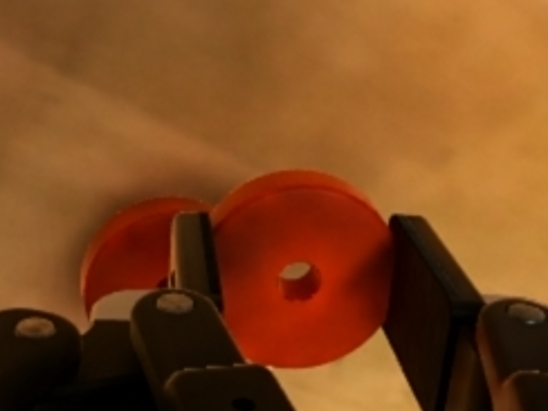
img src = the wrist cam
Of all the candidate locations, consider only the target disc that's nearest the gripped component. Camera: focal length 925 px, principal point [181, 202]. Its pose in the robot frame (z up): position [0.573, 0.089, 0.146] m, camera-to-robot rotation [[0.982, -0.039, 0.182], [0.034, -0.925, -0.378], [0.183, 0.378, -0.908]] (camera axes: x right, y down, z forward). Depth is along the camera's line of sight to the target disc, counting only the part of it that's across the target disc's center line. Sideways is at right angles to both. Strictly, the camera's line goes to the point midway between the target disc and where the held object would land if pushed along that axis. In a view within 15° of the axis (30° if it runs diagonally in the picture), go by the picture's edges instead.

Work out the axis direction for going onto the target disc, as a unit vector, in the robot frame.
[0.00, 0.00, -1.00]
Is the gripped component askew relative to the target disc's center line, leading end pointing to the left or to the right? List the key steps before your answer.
Leading end at [291, 260]
10 mm back along its center line: [299, 284]
If it were straight, that would be at [308, 284]
The difference has a component of 7.1 px to the left
At about 5.61 px/mm, that's 7.1 / 5.61 = 1.3 mm
Its back end leans asin(1.3 / 10) = 7° that way, so its leading end points to the right
=> right
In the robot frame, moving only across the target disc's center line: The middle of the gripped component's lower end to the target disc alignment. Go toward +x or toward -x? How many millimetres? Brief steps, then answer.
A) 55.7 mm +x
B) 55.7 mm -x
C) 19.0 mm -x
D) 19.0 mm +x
Move to the right ≈ -24.0 mm, along [0.89, 0.45, 0.00]
Move further from the camera ≈ 5.3 mm, along [0.45, -0.89, 0.00]
x: -24.0 × 0.89 + 5.3 × 0.45 = -19.0 mm
=> C
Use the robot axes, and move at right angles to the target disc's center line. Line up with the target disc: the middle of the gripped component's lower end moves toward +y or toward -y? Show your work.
Move to the right ≈ -24.0 mm, along [0.89, 0.45, 0.00]
Move further from the camera ≈ 5.3 mm, along [0.45, -0.89, 0.00]
y: -24.0 × 0.45 + 5.3 × -0.89 = -15.5 mm
=> -y
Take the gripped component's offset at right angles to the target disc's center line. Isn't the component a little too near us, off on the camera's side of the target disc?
Yes
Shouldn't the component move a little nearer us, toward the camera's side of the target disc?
No
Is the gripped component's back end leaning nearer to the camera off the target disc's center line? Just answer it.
yes
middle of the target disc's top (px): [172, 293]
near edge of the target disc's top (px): [133, 221]
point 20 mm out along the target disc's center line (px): [191, 342]
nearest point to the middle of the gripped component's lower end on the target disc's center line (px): [189, 338]
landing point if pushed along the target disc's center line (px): [265, 221]
